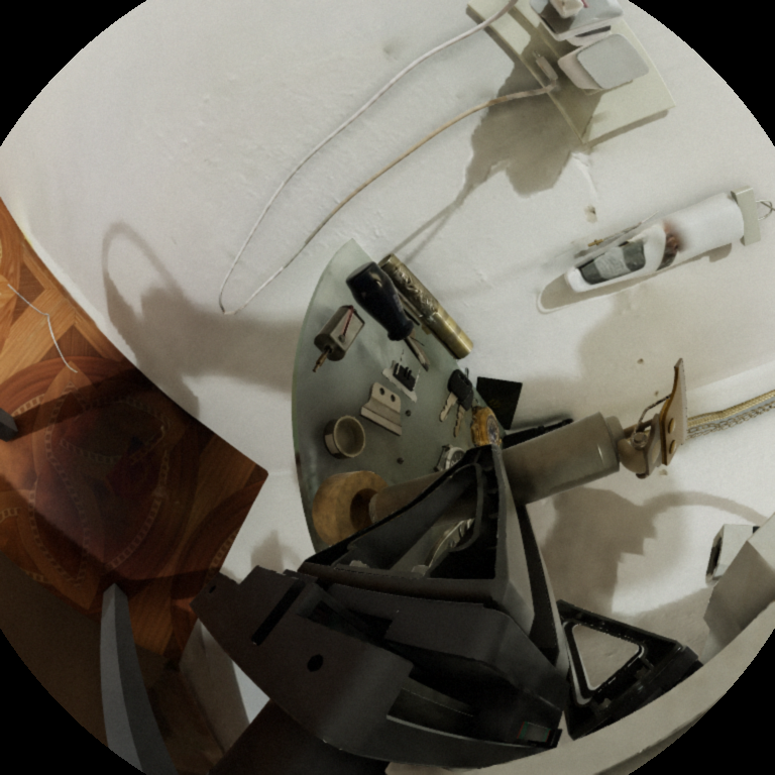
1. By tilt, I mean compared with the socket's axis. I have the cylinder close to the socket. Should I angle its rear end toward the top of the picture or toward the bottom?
Bottom
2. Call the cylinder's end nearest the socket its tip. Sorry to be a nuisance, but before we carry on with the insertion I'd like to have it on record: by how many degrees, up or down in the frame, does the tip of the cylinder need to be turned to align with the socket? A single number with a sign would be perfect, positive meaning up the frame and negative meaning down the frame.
+10°
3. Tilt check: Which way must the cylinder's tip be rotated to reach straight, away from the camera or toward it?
The tip must be rotated 4° away from the camera.
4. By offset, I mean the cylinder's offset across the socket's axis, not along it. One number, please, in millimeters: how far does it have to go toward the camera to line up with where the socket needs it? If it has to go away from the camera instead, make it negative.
+3.0 mm
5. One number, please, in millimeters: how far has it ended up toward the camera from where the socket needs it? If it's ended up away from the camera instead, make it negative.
-3.0 mm
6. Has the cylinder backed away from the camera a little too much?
Yes
